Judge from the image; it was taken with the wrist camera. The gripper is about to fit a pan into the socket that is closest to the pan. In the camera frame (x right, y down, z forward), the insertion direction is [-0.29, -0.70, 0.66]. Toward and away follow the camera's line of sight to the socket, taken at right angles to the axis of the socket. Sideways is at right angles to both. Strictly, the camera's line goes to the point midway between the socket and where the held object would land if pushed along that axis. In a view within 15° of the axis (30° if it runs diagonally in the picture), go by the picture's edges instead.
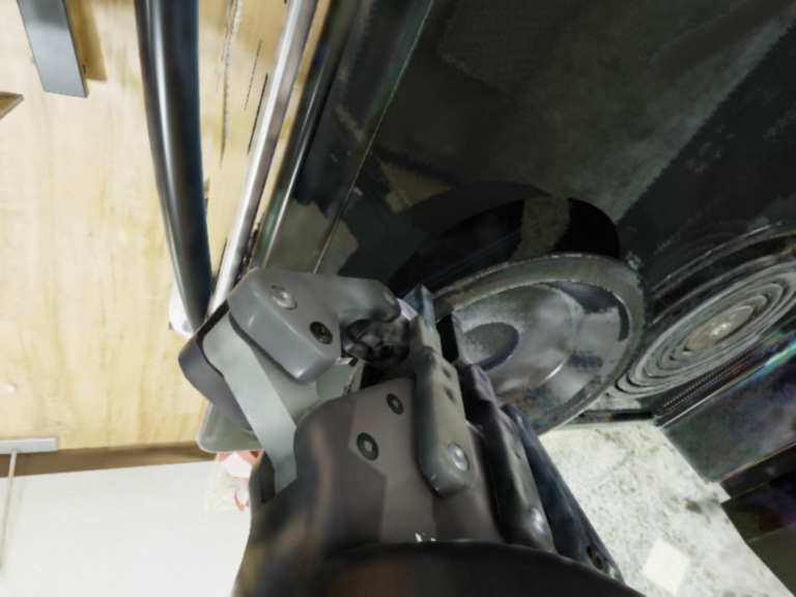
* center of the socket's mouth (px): (493,315)
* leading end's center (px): (479,344)
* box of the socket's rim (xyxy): [362, 196, 618, 392]
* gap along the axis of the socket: 7.5 mm
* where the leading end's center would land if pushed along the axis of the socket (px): (474,336)
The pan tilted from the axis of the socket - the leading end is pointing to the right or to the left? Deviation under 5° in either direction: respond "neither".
neither
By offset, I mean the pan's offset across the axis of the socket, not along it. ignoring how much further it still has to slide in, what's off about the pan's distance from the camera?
it's too far
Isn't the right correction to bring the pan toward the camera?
Yes
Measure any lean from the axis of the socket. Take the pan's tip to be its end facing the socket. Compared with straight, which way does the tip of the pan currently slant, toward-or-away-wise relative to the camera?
Away from the camera
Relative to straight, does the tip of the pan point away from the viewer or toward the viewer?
away
